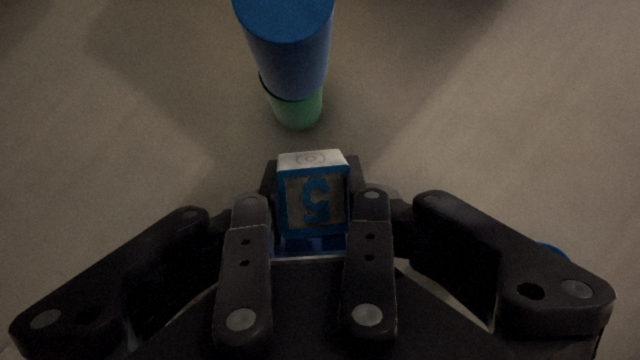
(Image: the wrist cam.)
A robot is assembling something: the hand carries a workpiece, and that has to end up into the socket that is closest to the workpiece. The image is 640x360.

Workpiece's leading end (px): [315, 222]
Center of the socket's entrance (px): [315, 228]
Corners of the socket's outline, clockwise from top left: [283, 210], [345, 208], [351, 250], [279, 252]
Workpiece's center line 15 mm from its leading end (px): [312, 190]
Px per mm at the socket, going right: 2.2
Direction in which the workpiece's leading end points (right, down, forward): [0.07, 0.95, 0.30]
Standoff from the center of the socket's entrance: 5.6 mm
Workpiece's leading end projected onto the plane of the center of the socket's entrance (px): [315, 232]
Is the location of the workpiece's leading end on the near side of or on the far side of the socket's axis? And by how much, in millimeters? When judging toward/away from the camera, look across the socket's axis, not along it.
2.6 mm to the near side
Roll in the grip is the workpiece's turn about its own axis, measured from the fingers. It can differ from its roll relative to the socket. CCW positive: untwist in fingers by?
-5.4°
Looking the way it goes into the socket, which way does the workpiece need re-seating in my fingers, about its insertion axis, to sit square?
Clockwise
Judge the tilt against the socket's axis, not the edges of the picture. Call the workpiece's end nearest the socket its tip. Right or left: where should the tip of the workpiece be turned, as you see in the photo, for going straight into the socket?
left
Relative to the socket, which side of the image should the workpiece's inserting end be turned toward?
Left
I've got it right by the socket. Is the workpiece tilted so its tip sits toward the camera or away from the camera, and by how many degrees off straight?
Tip toward the camera, 12.7°
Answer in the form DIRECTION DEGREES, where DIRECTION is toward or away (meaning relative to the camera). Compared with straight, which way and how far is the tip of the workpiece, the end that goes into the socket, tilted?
toward 12.7
